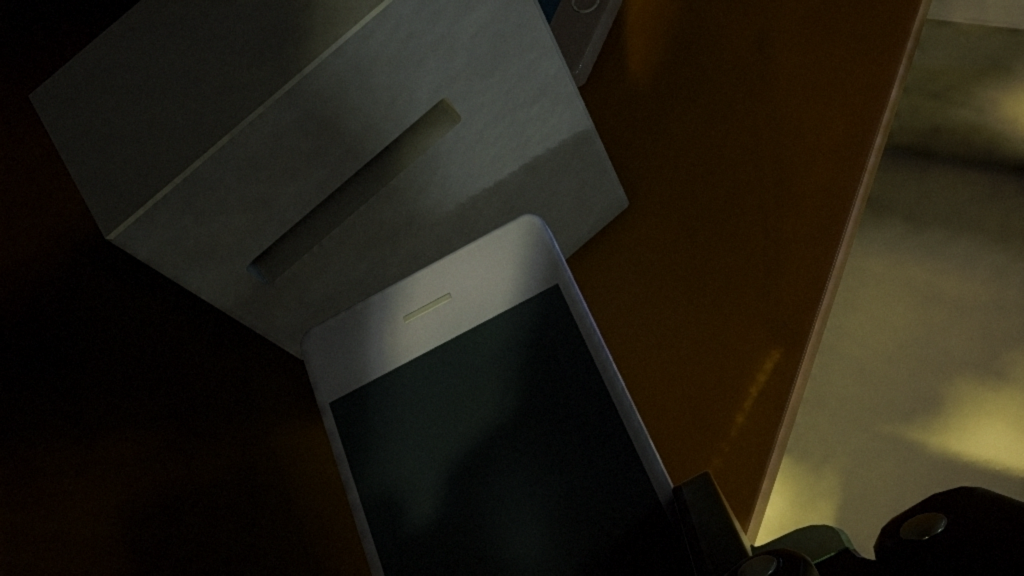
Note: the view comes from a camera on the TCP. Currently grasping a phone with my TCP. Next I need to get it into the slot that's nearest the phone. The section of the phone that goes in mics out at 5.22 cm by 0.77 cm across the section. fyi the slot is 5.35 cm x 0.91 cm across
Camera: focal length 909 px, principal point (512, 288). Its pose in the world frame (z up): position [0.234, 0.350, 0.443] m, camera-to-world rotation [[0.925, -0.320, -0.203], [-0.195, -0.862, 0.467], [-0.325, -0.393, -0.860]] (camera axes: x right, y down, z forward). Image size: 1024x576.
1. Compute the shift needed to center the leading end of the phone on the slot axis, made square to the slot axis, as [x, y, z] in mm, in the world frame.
[0.2, 0.1, 0.2]
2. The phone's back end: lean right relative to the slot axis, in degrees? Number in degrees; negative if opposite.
-15
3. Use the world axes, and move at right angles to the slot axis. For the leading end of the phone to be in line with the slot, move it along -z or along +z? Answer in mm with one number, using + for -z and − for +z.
0
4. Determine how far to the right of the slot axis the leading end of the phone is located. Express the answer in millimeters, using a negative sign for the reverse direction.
0
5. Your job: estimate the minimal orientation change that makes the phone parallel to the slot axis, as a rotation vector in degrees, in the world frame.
[-5, -2, 15]
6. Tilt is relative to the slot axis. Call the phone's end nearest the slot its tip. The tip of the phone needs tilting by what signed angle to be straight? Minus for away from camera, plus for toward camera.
-6°
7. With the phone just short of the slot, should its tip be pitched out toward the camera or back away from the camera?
Back away from the camera
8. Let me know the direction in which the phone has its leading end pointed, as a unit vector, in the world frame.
[-0.16, 0.98, 0.09]
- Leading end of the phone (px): (420, 275)
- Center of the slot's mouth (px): (355, 192)
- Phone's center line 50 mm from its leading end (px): (519, 522)
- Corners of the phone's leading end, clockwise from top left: (297, 329), (532, 206), (543, 222), (316, 340)
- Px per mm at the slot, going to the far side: 3.3
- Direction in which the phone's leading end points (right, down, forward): [-0.37, -0.83, 0.42]
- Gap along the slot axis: 26 mm
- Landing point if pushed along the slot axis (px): (355, 193)
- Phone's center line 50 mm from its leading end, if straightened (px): (578, 474)
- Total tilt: 16 degrees
